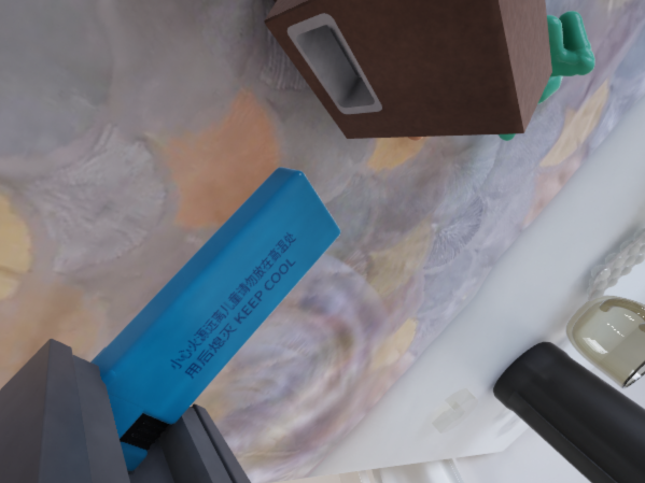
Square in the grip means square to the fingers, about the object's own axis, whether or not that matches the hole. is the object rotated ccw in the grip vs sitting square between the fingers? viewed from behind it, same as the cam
yes
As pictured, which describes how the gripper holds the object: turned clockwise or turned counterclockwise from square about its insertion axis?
It's held turned counterclockwise from square.
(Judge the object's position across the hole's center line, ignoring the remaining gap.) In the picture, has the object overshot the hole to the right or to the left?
It has overshot to the right.
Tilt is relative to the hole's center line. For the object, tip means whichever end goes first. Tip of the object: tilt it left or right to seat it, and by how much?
Left by 13.1°
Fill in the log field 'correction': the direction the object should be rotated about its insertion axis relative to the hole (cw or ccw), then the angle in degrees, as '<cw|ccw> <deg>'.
cw 2.6
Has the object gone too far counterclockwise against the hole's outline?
Yes
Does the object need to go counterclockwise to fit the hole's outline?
No
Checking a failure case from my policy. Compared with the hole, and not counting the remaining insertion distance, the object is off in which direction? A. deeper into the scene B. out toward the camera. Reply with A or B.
A
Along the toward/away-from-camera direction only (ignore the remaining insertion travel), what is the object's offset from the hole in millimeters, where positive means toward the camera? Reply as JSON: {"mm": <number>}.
{"mm": -5.5}
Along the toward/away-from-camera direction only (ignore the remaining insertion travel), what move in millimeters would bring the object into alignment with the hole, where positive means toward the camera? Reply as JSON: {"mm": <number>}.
{"mm": 5.5}
